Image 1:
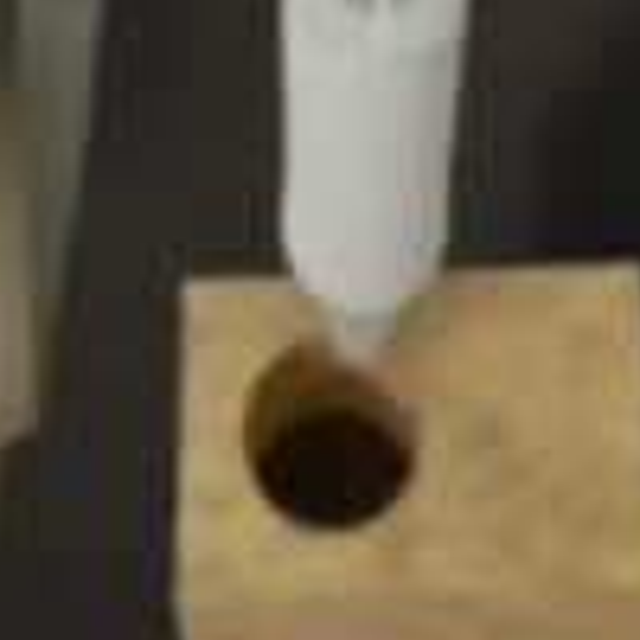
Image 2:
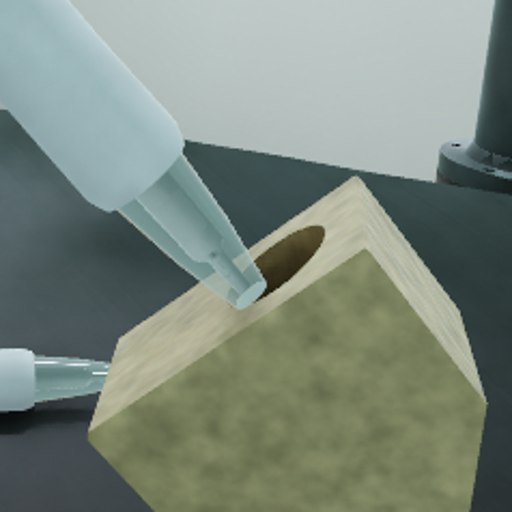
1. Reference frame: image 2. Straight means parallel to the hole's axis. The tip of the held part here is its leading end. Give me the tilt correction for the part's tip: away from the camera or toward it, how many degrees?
Toward the camera, 2°
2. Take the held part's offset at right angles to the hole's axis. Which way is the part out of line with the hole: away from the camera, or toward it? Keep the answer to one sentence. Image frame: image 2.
It is out of line toward the camera.
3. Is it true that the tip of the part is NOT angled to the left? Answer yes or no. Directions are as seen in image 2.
yes
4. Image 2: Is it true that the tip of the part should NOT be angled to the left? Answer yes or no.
no
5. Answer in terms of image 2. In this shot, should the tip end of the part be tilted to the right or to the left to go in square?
It should be tilted to the left.
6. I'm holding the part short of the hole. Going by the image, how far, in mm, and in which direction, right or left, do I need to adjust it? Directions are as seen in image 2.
4.0 mm, right
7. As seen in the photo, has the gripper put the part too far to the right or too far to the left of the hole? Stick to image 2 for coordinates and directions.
It has put it too far to the left.
